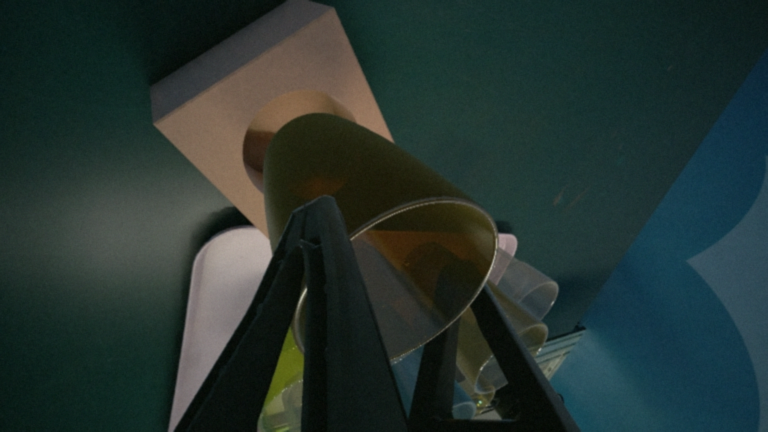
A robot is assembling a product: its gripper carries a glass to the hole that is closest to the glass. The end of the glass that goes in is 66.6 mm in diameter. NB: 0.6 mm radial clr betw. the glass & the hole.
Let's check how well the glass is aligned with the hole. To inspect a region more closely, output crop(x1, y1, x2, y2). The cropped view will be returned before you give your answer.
crop(140, 0, 550, 410)
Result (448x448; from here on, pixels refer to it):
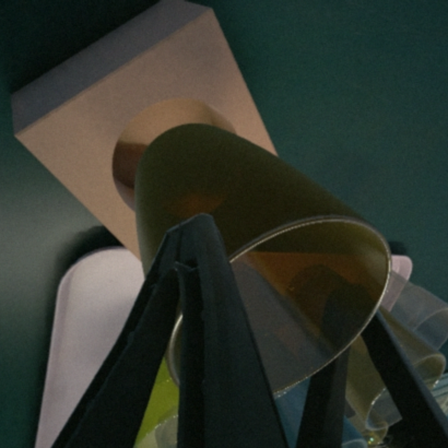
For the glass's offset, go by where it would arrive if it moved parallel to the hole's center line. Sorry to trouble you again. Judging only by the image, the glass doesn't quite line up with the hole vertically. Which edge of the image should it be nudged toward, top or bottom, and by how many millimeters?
Bottom, 3.1 mm
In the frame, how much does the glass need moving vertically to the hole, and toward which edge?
3.1 mm, toward the bottom edge
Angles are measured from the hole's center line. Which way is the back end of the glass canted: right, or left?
It's canted left.
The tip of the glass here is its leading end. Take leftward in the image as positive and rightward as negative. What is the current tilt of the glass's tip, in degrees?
-3°
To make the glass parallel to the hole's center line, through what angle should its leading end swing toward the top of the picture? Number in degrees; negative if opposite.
-3
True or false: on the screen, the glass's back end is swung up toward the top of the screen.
False
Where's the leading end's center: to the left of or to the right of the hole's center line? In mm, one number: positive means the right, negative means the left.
-1.0
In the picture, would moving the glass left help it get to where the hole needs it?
No
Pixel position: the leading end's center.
x=191, y=174
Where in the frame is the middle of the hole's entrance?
x=181, y=165
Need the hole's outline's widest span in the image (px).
133 px
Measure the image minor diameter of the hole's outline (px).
120 px
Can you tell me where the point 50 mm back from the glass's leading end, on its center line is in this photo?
x=230, y=233
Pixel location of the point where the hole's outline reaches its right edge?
x=240, y=152
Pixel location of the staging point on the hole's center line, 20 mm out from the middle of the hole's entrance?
x=195, y=181
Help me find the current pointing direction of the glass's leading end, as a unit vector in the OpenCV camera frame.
[-0.44, -0.56, 0.70]
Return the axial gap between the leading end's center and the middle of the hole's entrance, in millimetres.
18.2 mm
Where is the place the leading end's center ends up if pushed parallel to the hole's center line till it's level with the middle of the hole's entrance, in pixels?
x=178, y=160
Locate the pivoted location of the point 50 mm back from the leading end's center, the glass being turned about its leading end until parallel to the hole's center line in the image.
x=235, y=226
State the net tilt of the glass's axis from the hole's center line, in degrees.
4 degrees
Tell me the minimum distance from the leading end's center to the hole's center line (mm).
3.2 mm
